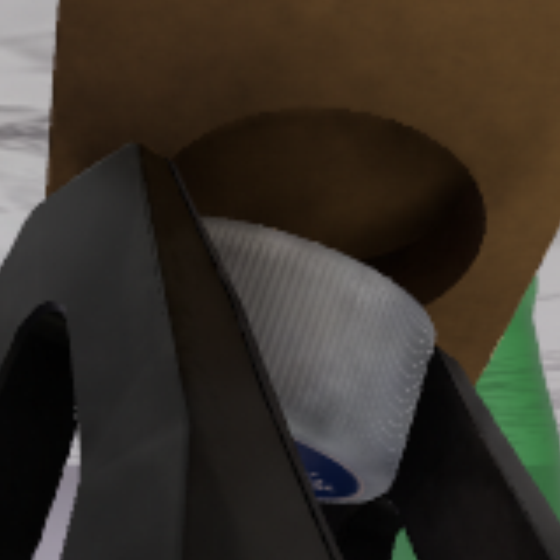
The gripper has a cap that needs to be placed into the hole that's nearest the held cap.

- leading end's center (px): (275, 298)
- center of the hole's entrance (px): (316, 231)
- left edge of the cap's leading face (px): (121, 253)
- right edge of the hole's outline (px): (484, 235)
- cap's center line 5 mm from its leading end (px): (259, 346)
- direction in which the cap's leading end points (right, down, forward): [0.28, -0.77, 0.58]
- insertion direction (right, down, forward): [0.01, -0.61, 0.79]
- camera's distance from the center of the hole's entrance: 11.1 cm
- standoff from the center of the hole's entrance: 6 mm
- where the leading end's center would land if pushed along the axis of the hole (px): (277, 249)
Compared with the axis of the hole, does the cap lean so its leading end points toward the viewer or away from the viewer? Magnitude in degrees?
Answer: toward, 16 degrees
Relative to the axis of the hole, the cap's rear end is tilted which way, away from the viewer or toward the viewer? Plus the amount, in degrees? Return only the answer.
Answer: away, 16 degrees
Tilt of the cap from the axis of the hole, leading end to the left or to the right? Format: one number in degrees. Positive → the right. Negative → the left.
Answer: 15
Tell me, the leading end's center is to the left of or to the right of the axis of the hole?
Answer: left
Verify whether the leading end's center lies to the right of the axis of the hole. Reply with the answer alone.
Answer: no
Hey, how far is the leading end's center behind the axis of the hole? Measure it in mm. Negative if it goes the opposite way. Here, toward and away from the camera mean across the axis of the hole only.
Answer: 3
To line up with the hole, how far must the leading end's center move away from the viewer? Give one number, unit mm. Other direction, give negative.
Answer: -3
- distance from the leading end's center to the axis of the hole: 5 mm
